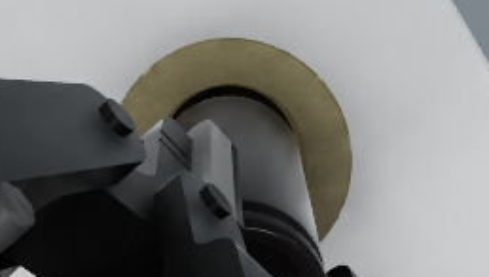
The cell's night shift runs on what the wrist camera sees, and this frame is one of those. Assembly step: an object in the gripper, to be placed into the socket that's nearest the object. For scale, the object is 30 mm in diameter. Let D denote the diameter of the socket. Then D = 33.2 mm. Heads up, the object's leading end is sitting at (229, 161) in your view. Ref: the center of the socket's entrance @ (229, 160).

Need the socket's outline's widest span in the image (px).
154 px

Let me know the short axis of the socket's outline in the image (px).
152 px

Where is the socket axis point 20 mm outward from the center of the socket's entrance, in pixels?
(230, 166)

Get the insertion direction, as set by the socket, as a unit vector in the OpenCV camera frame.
[-0.05, 0.04, 1.00]

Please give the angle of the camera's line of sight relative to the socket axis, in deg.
3°

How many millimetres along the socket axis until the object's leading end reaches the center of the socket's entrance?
Hard to tell when looking along the axis: about 0 to 18 mm. A look from the side would settle it.

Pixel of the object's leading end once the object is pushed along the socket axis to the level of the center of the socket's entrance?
(228, 160)

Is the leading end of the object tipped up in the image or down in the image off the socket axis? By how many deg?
Can't tell exactly from this view: somewhere between 54° up and 1° down. A closer look or another angle would help.

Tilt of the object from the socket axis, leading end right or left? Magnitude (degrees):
Can't tell exactly from this view: somewhere between 22° left and 33° right. I'd look again from closer, or from another side.

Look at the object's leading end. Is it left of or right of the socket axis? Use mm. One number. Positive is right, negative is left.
-0.2

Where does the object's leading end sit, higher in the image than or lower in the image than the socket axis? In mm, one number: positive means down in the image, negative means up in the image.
-0.1
